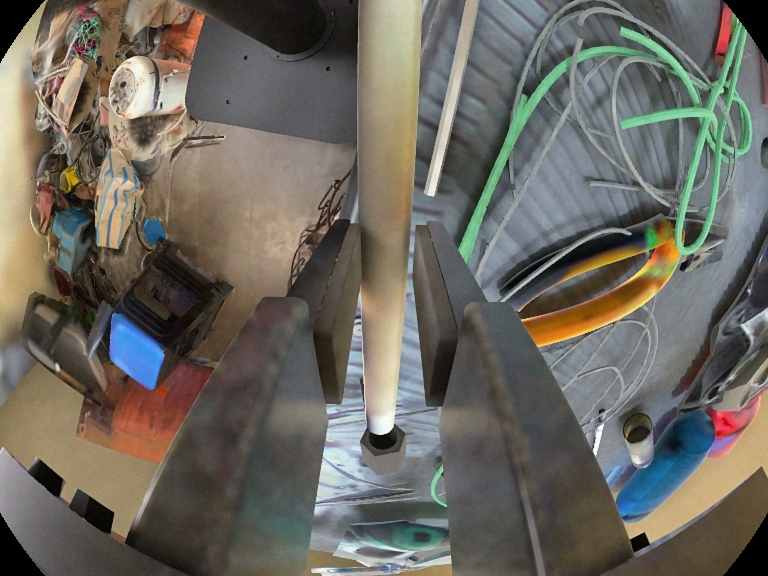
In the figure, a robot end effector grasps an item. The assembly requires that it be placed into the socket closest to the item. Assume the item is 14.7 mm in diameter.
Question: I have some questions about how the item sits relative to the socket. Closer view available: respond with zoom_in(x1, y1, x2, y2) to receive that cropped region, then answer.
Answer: zoom_in(310, 310, 450, 450)
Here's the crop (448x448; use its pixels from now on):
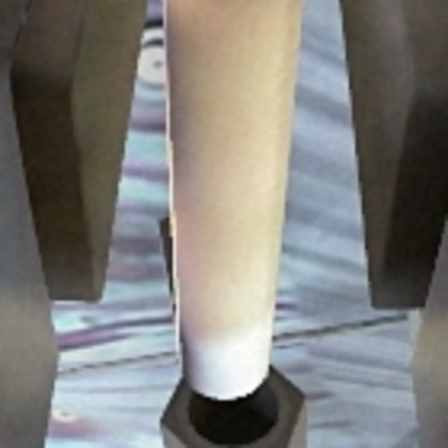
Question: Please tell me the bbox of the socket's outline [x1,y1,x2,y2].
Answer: [187, 371, 279, 446]
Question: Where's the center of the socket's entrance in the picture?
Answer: (233, 408)
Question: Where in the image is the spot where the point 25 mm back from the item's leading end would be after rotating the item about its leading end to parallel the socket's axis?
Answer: (214, 267)
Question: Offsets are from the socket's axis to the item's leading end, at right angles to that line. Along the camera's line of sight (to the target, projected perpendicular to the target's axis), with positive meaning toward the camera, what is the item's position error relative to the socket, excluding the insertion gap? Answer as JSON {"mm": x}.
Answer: {"mm": -2.3}
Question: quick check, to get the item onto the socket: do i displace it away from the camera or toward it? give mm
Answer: toward the camera, 2.3 mm
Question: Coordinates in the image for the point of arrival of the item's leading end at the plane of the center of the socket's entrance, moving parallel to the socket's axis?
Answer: (227, 398)
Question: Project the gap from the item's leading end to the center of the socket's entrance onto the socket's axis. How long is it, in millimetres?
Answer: 11.4 mm
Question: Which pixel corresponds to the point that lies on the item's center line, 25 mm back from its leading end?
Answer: (225, 281)
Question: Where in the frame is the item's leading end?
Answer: (224, 362)
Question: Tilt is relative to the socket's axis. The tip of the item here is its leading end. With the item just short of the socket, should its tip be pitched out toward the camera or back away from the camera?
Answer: Out toward the camera
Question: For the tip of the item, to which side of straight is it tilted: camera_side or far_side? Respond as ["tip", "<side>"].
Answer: ["tip", "far_side"]
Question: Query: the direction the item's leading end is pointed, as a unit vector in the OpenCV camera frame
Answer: [-0.02, 0.81, 0.59]
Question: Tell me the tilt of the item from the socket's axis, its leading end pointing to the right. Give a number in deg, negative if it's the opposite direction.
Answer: -3
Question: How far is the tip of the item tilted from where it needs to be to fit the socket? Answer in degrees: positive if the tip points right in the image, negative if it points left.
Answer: -3°
